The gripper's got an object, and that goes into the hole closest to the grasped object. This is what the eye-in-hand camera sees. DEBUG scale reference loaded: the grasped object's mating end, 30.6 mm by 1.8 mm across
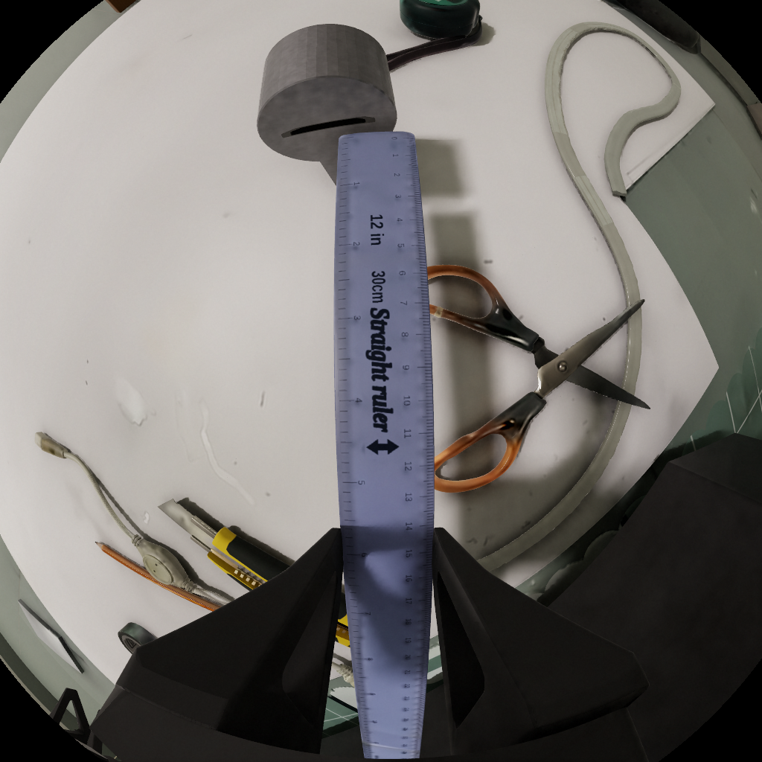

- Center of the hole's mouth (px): (327,125)
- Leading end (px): (376,132)
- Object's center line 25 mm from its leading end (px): (377,176)
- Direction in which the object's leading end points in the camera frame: [-0.03, -1.00, 0.04]
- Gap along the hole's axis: 9.6 mm
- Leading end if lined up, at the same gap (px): (327,141)
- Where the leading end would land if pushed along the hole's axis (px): (374,116)

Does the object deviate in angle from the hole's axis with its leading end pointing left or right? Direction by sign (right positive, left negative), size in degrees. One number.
4

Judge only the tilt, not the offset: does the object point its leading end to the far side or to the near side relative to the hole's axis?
Far side

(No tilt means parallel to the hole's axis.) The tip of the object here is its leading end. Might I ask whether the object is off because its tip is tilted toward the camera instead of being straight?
No

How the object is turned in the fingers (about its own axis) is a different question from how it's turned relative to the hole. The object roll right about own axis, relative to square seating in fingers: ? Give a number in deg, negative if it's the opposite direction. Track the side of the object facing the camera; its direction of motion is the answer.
0

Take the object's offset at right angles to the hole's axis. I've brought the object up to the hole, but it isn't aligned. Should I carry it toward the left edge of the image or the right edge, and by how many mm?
The left edge, 20.0 mm

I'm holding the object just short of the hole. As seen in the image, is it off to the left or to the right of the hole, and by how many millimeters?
To the right, 20.0 mm

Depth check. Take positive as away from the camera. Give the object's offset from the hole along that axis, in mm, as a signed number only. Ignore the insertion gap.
-3.0
